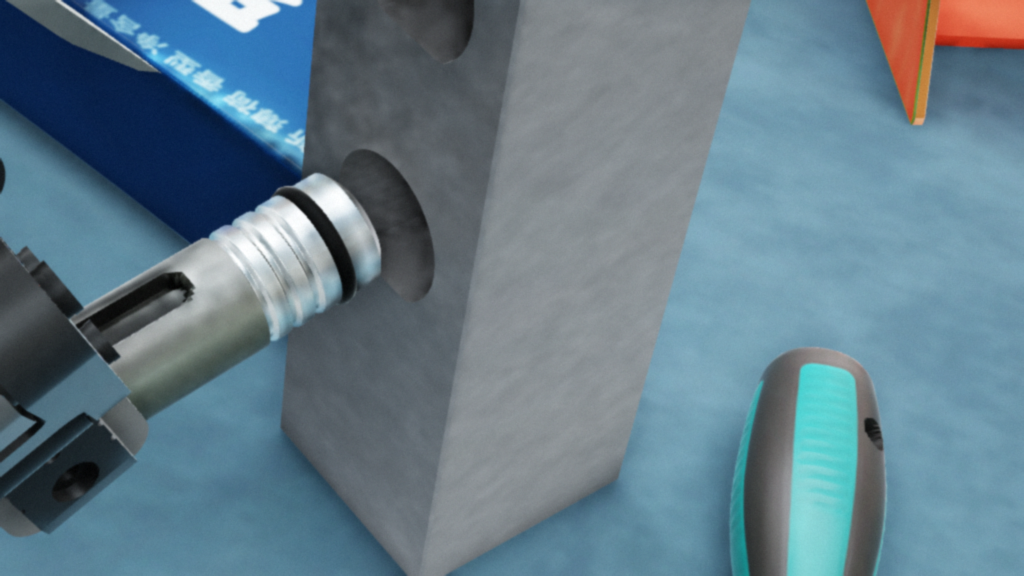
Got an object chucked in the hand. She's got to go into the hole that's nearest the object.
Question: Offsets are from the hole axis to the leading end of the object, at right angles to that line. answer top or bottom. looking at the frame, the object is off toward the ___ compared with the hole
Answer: top

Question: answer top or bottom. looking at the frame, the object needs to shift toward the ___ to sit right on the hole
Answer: bottom

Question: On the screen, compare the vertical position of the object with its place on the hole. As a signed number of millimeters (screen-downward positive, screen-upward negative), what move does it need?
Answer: +2.4 mm

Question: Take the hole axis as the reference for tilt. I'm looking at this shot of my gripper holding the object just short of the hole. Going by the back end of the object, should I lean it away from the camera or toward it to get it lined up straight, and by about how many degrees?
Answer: Toward the camera, 8°

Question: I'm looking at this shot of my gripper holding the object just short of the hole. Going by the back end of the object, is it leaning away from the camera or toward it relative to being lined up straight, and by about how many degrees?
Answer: Away from the camera, 8°

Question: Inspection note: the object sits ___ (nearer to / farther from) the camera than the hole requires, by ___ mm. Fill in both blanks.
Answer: Nearer to, 3.1 mm

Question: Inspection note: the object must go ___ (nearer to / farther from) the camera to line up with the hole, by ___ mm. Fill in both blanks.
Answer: Farther from, 3.1 mm

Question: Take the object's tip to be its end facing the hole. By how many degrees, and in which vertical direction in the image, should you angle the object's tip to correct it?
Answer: 7° down
